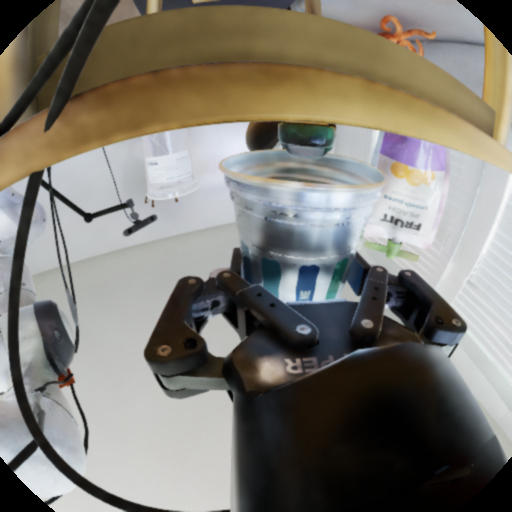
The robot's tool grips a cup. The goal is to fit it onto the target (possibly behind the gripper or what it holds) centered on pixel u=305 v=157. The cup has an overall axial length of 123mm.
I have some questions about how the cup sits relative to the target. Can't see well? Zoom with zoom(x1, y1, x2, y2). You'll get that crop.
zoom(160, 10, 450, 300)
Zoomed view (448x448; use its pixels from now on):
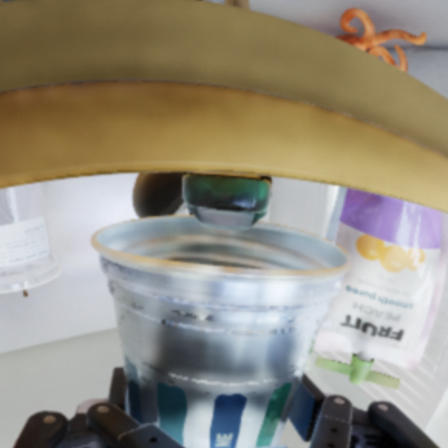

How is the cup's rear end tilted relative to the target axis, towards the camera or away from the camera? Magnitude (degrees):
towards, 1 deg

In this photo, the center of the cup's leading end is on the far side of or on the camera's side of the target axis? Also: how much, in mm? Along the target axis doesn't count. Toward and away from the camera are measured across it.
Hard to tell from this view: somewhere between 5.0 mm to the camera's side and 8.0 mm to the far side. A closer look or another angle would help.

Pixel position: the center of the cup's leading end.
(223, 232)

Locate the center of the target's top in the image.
(225, 227)

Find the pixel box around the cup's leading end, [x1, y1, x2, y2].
[90, 214, 354, 271]

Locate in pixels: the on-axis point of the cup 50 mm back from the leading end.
(213, 349)

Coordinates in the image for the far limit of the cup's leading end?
(224, 215)

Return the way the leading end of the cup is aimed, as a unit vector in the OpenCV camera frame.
[-0.01, -0.82, -0.58]

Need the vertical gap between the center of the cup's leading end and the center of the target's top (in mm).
2.1 mm

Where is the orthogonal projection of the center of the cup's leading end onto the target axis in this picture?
(225, 233)

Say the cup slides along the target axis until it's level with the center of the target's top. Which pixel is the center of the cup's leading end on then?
(223, 226)

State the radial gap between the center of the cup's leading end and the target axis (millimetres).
2.1 mm
